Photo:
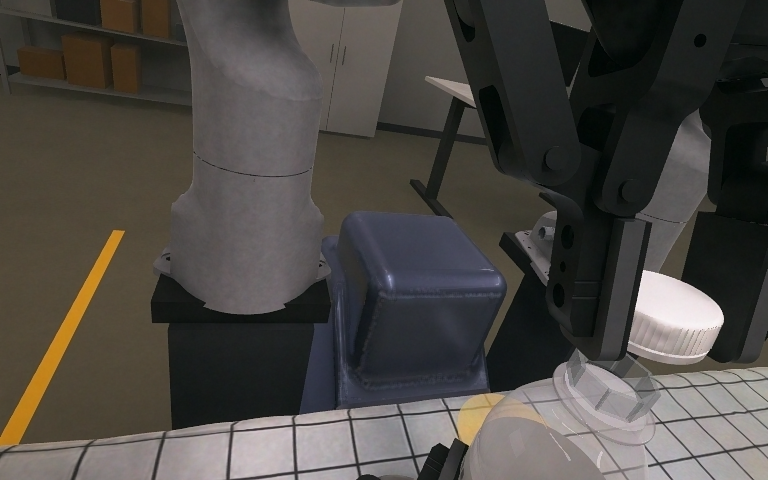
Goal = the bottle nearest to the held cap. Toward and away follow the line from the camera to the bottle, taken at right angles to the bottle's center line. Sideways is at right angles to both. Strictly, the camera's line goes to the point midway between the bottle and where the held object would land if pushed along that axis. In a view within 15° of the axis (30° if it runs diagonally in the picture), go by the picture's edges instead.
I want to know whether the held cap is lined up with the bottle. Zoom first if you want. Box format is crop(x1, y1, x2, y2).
crop(490, 260, 710, 480)
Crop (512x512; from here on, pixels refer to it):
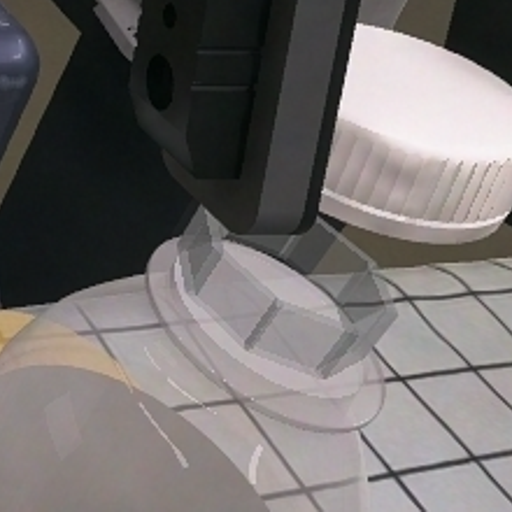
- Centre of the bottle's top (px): (296, 256)
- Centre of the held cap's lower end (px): (359, 161)
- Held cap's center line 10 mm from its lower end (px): (388, 92)
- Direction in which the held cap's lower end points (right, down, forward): [-0.07, 0.90, 0.43]
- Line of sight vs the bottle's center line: 59°
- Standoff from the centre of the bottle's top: 16 mm
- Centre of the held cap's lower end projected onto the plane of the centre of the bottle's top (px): (295, 252)

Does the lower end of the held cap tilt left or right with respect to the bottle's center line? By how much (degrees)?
Right, 9°

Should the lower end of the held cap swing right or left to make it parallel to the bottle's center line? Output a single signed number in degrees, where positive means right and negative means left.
-9
